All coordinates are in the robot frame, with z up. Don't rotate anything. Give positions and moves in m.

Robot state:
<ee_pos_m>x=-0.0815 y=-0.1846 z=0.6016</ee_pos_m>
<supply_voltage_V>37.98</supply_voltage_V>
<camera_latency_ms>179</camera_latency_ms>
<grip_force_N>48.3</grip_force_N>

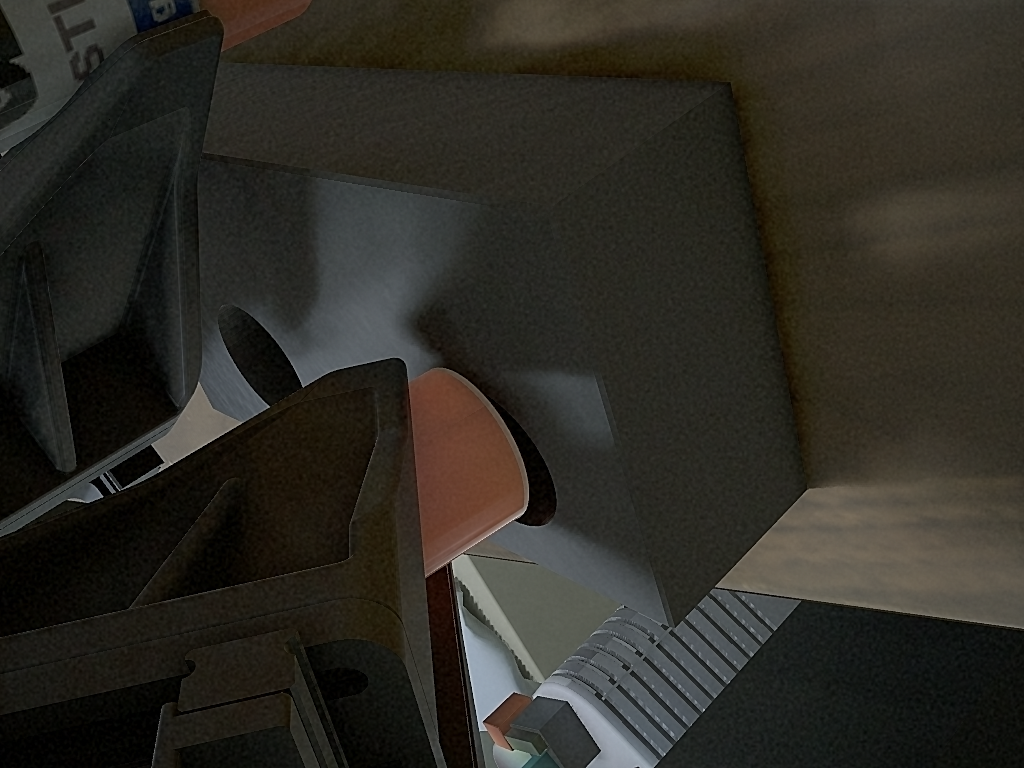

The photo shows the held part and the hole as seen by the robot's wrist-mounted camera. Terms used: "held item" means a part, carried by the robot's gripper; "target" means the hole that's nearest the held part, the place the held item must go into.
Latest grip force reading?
48.3 N
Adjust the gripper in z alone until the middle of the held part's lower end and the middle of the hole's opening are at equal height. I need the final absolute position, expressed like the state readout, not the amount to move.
x=-0.0815 y=-0.1846 z=0.5997
